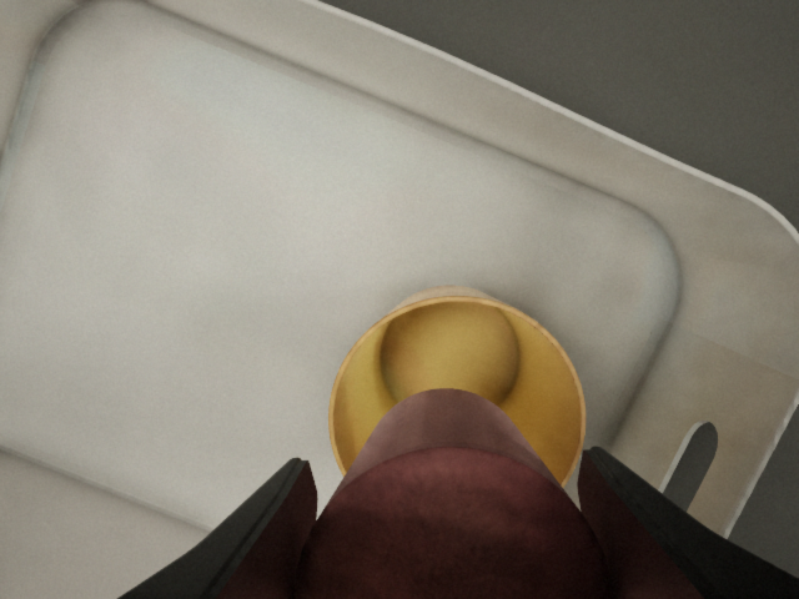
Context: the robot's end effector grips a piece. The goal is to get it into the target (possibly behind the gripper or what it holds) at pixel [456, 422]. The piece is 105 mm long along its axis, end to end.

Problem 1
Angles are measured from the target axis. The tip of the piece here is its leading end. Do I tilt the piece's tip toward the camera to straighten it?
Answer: Yes.

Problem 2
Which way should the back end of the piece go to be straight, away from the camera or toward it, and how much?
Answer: Away from the camera, 13 degrees.

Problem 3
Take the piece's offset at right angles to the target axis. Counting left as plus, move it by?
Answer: -4.1 mm

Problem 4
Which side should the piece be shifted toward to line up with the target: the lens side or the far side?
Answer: the lens side

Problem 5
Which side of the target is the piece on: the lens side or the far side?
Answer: the far side

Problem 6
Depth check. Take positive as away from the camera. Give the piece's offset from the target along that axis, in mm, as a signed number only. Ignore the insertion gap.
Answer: +3.5
